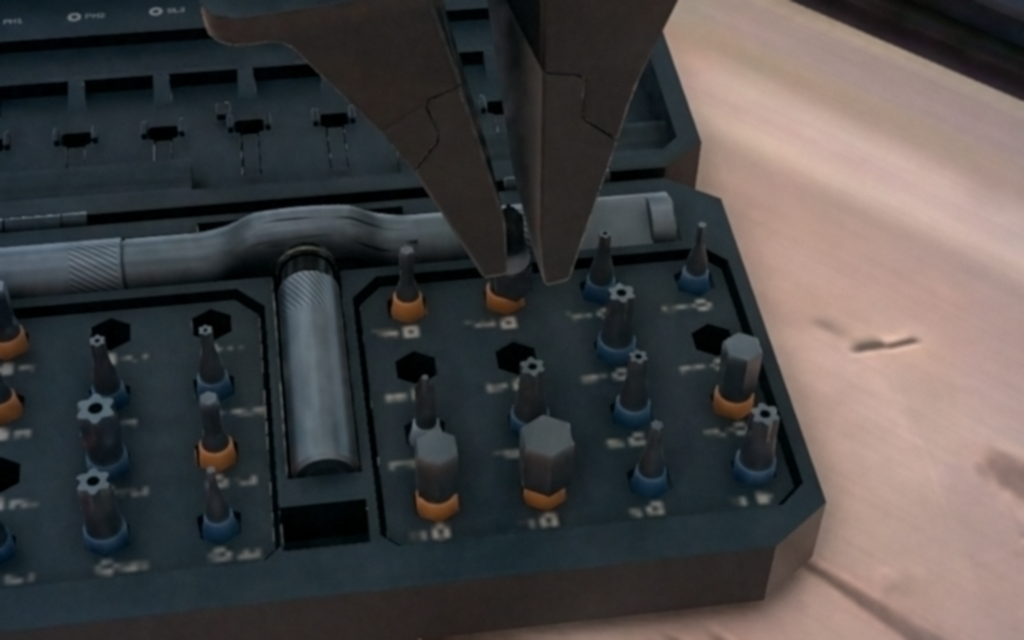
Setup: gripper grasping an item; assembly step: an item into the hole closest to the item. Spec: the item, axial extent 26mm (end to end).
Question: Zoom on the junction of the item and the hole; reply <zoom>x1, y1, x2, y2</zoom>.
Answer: <zoom>340, 20, 700, 380</zoom>
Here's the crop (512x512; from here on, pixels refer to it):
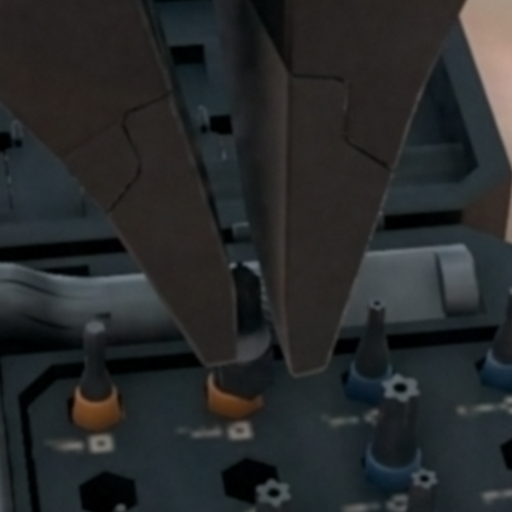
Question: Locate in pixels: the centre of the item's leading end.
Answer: (246, 378)
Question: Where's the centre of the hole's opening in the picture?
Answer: (251, 481)
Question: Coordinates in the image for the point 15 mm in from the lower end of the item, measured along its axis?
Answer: (242, 316)
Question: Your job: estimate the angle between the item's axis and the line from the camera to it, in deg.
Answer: 28.6
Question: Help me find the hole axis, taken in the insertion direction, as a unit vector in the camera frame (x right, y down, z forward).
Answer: [-0.02, 0.69, 0.72]
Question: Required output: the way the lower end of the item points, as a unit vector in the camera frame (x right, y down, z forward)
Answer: [0.03, 0.46, 0.89]
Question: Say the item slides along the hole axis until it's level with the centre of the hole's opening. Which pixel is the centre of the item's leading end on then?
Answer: (243, 463)
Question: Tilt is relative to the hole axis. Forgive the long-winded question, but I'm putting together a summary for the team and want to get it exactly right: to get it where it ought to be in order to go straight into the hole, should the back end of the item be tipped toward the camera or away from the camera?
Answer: Away
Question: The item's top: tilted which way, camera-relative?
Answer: Toward the camera.
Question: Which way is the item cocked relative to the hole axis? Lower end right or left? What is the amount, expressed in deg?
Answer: 2.3° right
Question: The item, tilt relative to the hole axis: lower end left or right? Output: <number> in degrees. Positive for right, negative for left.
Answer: 2.3
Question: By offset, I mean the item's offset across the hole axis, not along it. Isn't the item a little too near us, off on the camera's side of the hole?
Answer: No
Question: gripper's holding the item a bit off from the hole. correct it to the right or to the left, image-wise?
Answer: to the right
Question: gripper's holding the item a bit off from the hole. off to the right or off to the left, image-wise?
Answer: to the left
